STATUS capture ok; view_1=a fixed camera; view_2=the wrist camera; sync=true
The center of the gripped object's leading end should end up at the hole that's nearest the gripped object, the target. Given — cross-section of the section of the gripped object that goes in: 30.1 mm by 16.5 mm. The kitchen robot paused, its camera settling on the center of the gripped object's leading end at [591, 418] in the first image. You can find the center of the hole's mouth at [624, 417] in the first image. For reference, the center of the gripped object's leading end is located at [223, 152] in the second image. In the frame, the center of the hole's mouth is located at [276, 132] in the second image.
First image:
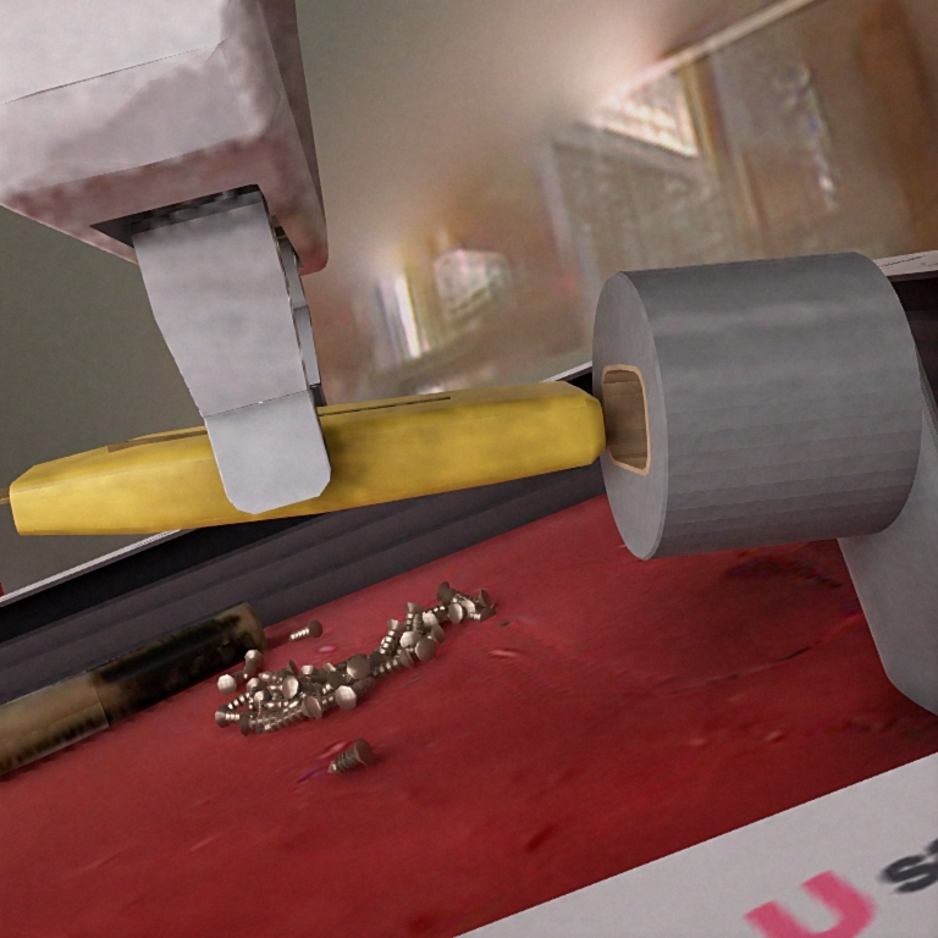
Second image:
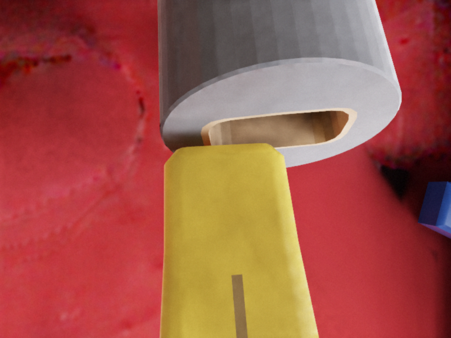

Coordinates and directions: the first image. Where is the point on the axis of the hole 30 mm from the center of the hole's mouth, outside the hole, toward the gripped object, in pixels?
[465, 433]

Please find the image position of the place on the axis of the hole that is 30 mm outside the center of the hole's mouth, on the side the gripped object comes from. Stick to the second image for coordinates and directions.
[295, 264]

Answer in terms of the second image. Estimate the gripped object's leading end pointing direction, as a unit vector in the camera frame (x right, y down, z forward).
[-0.07, -0.95, 0.29]

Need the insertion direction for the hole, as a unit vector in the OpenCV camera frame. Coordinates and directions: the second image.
[-0.08, -0.94, 0.33]

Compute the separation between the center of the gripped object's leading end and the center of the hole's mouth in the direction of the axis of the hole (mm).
3.4

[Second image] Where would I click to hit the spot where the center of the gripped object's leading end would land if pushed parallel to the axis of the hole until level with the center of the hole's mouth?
[222, 139]

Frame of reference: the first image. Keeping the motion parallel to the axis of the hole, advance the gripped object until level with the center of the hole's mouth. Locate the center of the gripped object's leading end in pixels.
[608, 417]

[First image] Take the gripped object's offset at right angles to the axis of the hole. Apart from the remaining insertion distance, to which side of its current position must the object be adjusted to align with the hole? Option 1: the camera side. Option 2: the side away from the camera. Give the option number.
1

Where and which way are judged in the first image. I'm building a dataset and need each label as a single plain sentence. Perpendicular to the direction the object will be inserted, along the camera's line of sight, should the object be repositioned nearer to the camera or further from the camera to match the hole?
It should be repositioned nearer to the camera.

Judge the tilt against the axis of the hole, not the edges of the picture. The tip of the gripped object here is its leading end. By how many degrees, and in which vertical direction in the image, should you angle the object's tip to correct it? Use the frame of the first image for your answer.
3° down

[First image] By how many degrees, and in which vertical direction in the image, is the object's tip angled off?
3° up

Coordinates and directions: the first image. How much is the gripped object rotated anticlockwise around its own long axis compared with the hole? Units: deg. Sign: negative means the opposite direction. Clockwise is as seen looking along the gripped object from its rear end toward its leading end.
-7

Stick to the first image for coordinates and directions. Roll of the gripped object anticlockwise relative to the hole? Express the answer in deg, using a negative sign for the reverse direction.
-7

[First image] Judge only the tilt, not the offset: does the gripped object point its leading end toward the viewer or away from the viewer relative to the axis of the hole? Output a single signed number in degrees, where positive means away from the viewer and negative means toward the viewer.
-1
